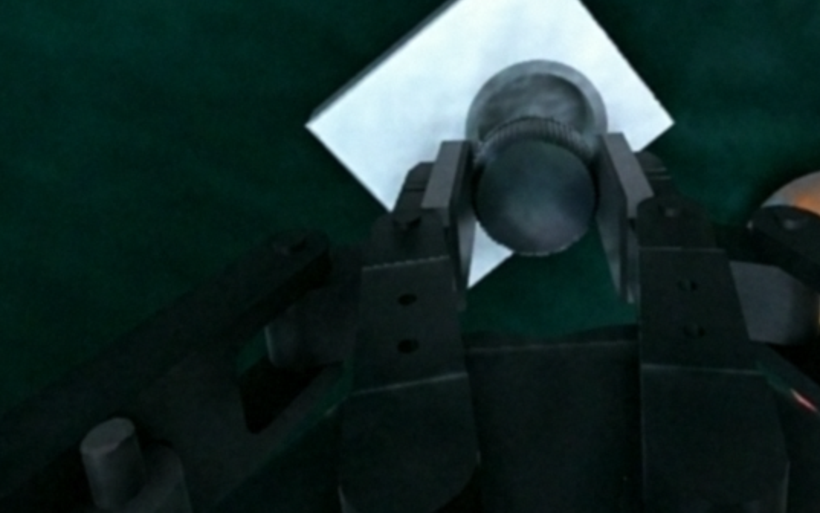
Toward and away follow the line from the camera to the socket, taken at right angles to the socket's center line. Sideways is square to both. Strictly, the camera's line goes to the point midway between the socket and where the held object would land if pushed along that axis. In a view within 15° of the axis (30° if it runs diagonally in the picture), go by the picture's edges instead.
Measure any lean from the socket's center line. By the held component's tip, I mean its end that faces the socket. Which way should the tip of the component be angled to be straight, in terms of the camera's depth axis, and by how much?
Toward the camera, 4°
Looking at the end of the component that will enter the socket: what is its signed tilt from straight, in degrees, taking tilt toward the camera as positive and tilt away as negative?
-4°
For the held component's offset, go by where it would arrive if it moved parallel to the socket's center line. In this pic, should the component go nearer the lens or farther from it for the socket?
Nearer
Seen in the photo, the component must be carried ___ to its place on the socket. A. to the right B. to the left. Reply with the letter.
A
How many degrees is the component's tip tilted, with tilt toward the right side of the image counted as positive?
6°
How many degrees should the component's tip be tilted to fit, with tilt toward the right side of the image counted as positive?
-6°
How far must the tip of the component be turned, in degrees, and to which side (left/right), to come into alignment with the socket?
6 degrees, left
